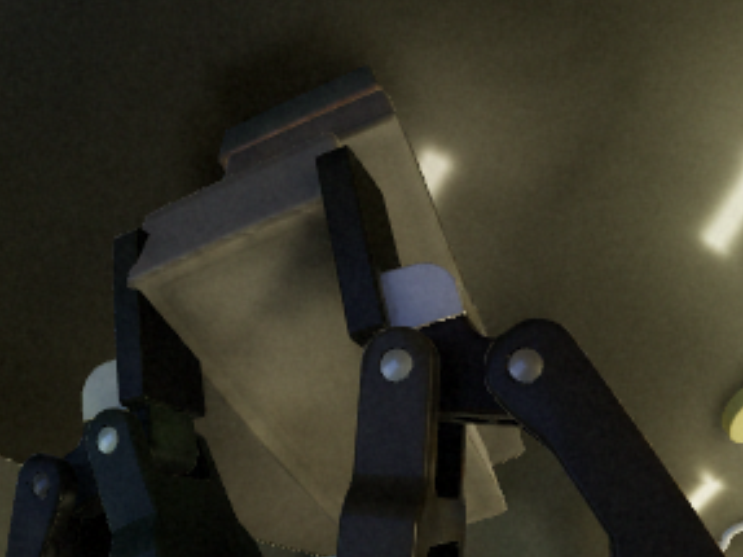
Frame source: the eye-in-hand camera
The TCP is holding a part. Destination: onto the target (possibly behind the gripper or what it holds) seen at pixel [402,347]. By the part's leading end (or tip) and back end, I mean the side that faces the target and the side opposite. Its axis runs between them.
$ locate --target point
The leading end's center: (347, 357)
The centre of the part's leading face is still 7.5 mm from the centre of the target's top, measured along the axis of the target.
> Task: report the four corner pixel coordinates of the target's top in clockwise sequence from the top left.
(217, 191), (401, 111), (530, 452), (399, 501)
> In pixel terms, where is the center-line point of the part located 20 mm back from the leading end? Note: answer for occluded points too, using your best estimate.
(355, 412)
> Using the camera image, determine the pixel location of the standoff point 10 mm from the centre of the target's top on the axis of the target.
(407, 369)
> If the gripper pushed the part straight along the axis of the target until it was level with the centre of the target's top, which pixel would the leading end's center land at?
(344, 341)
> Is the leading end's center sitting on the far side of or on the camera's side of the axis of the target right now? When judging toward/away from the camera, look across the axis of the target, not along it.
Camera's side
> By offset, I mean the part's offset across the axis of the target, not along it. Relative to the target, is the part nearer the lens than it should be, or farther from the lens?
Nearer
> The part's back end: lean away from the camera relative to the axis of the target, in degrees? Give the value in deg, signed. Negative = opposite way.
7
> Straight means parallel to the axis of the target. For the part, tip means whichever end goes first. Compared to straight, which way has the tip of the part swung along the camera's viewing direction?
Toward the camera
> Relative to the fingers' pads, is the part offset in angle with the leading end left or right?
Left
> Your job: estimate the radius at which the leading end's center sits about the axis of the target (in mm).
17.0 mm
